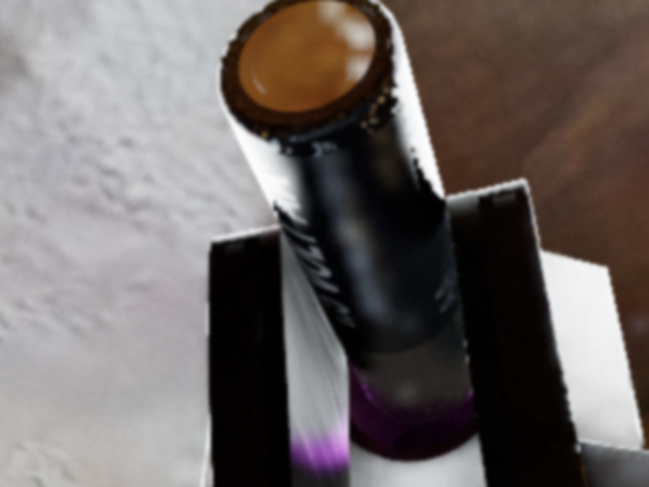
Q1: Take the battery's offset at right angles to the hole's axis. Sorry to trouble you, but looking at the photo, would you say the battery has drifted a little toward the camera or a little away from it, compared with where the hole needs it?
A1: away
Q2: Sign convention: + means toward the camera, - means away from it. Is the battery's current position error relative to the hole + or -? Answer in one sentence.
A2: The error is -.
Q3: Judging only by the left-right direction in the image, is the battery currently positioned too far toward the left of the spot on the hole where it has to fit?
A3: No
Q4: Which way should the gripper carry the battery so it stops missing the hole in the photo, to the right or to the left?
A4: It should carry it to the left.
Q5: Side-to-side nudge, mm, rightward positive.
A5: -1.5 mm
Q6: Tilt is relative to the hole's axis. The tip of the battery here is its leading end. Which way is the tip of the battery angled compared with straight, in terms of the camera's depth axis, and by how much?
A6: Away from the camera, 9°
